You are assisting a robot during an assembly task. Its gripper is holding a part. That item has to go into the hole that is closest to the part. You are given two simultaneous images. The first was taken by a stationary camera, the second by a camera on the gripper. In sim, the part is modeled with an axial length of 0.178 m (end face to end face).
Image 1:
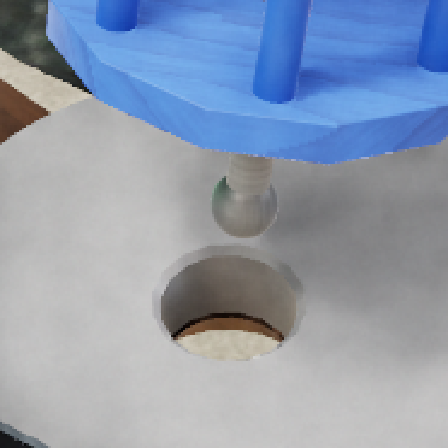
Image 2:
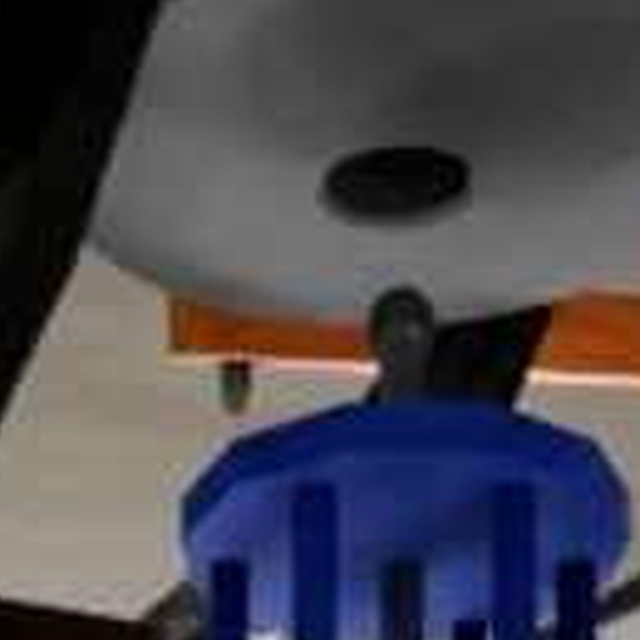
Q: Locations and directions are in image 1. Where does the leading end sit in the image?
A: (239,231)

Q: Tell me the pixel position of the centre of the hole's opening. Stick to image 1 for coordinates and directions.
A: (228,302)

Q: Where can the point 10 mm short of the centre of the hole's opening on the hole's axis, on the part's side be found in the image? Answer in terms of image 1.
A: (229,247)

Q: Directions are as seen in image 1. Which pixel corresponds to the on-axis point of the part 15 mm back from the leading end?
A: (257,125)

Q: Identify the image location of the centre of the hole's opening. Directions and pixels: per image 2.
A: (397,190)

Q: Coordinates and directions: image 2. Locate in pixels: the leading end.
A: (401,293)

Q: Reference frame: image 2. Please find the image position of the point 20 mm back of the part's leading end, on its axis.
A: (401,463)

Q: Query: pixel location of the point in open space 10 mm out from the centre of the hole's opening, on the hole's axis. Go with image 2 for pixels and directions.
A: (397,286)

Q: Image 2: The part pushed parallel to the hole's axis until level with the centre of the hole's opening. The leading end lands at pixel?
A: (401,182)

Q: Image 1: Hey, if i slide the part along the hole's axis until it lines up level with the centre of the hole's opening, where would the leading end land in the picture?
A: (238,295)

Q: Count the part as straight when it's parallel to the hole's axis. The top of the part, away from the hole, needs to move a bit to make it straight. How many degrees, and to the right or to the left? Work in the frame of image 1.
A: 7° to the left

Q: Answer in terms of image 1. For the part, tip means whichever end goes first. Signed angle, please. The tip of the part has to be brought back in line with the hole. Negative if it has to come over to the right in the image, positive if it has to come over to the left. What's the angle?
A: -7°

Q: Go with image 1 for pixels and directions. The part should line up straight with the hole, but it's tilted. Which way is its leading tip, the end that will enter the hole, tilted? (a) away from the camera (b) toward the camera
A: b

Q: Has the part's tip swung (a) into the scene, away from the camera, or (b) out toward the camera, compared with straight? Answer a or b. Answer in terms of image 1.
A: b
